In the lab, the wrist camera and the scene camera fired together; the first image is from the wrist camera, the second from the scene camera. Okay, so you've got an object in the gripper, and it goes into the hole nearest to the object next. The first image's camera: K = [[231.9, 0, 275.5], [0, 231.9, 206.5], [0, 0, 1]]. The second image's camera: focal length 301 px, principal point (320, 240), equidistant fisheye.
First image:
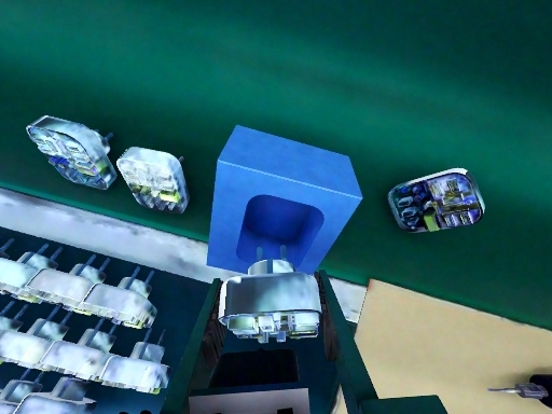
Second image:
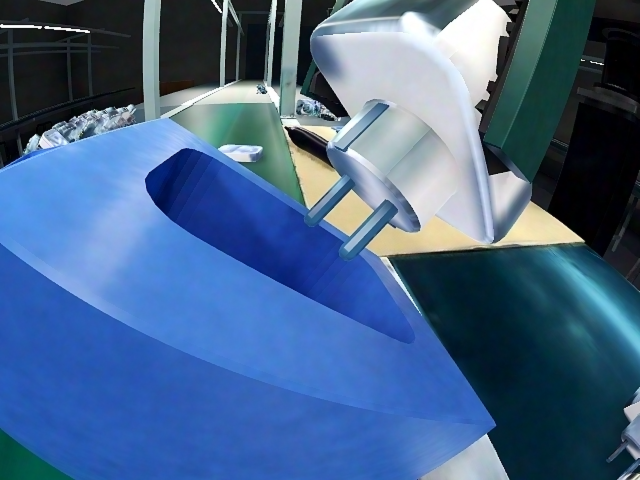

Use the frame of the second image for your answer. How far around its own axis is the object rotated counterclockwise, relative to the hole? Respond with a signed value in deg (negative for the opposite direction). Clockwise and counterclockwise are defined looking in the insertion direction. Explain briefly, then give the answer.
Across its leading end, its midline runs from (303, 221) to (345, 262)
Matched to the hole, that would run from (311, 228) to (337, 254)
So it's rolled about 19° counterclockwise
Answer: +19
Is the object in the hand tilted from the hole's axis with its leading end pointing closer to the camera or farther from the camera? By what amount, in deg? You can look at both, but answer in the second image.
13 degrees closer
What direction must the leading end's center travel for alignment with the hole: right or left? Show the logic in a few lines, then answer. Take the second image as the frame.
Leading end at (322, 239), hole at (295, 237)
Gap along the axis ≈ 4.3 mm
Pushed straight in, it lands at (313, 251)
Its miss has a component of 22.5 px right
Scale that way ≈ 3.55 px/mm
Offset = 22.5 / 3.55 = 6.3 mm
Answer: Left
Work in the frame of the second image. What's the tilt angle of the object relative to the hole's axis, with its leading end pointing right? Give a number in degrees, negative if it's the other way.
-6
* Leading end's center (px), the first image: (271, 246)
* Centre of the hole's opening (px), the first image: (276, 238)
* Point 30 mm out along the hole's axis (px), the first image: (273, 269)
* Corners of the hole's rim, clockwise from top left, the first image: (250, 190), (330, 210), (295, 273), (233, 260)
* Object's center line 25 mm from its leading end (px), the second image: (383, 177)
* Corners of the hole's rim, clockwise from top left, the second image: (122, 192), (191, 142), (364, 255), (429, 354)
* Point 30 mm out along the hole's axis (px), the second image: (363, 152)
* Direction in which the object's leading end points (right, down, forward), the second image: [-0.69, 0.72, 0.01]
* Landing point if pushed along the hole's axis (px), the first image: (271, 242)
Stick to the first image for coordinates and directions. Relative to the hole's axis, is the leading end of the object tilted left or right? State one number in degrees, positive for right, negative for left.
-8
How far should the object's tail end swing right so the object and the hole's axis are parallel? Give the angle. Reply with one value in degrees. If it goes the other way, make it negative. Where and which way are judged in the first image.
-8
